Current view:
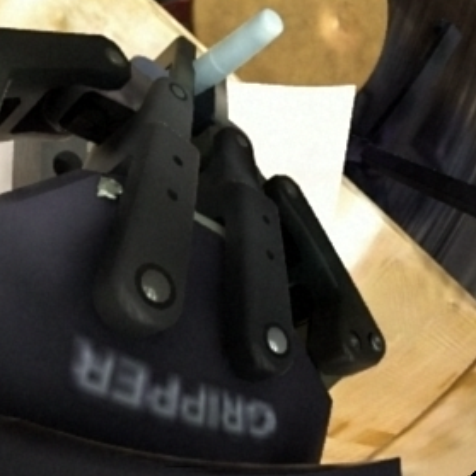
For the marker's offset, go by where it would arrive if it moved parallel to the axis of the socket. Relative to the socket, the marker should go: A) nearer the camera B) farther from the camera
A
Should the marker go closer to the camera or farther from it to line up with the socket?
Closer
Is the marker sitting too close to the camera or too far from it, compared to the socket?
Too far
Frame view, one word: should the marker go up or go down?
down
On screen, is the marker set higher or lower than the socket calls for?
higher
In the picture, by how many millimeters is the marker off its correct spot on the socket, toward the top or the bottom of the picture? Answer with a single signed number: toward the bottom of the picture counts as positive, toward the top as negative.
-1.8 mm
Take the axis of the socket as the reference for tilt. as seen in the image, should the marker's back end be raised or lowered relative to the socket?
it should be lowered.
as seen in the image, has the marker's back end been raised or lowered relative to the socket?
it's been raised.
